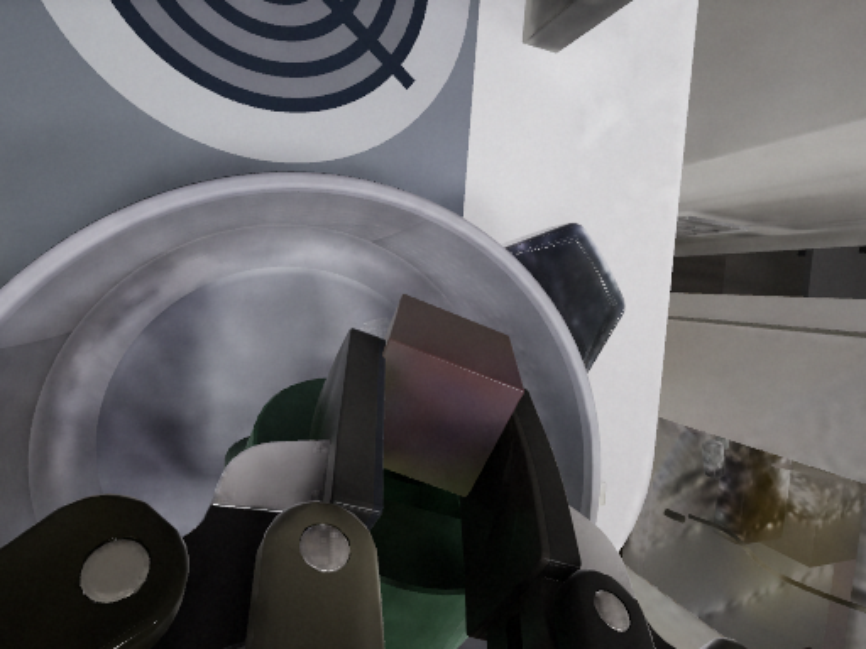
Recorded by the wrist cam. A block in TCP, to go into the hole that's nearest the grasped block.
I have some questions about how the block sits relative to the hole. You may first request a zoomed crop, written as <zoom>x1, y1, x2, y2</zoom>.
<zoom>250, 280, 580, 610</zoom>
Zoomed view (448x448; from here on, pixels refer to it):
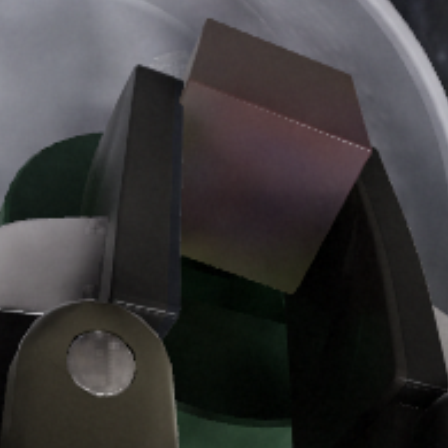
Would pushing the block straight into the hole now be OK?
Not yet. Swing the block's back end 2.6° to the right, pivoting on its leading end. Turn it 9.8° anticlockwise, as seen from its back end. Shift the block 2.4 mm further from the camera. Then push it straight in.
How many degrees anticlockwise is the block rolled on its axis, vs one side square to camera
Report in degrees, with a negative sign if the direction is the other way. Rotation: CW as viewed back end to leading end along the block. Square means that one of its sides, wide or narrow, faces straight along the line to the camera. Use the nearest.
9.9
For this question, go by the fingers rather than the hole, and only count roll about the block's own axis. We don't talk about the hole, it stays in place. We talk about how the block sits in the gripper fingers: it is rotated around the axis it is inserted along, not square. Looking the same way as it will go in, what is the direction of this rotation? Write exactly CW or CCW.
CW
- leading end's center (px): (216, 214)
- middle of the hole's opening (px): (203, 245)
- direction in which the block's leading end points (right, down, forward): [-0.38, 0.86, 0.34]
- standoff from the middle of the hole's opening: 7.7 mm
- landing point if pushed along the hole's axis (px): (197, 252)
